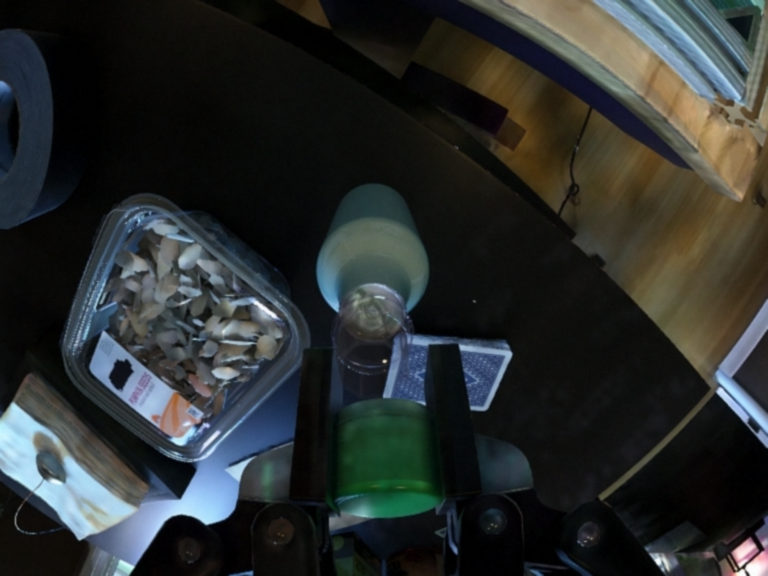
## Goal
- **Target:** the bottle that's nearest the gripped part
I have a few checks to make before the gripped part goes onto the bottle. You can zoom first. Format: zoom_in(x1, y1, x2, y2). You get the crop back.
zoom_in(260, 330, 490, 560)
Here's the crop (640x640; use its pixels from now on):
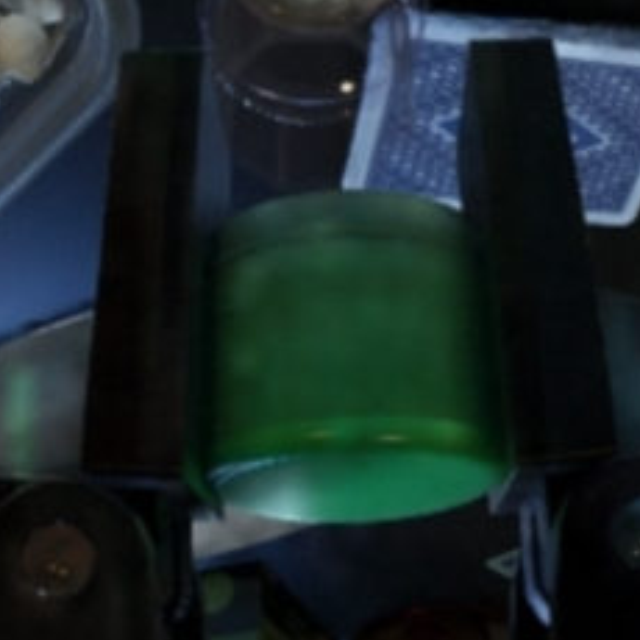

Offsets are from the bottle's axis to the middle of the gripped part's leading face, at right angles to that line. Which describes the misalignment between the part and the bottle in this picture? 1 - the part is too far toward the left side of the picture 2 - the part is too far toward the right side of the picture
2

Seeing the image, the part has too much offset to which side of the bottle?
The right

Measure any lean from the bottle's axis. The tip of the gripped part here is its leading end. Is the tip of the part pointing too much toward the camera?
Yes

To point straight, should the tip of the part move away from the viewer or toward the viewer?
away

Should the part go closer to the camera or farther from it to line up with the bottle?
Closer

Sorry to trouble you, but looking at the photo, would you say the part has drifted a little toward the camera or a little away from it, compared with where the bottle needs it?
away

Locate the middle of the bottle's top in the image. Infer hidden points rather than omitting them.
[313, 114]

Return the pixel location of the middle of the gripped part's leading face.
[346, 263]

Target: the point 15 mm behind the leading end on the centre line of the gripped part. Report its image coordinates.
[352, 425]

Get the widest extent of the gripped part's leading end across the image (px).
297 px

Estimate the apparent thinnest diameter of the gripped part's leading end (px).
137 px

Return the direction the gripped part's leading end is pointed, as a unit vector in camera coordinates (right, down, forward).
[-0.03, -0.66, 0.75]

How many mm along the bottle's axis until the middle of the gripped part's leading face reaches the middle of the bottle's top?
14.7 mm

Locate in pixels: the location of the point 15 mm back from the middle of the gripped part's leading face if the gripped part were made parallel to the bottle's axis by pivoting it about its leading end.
[351, 400]

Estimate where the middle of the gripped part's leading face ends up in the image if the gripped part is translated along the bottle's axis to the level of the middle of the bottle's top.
[342, 156]
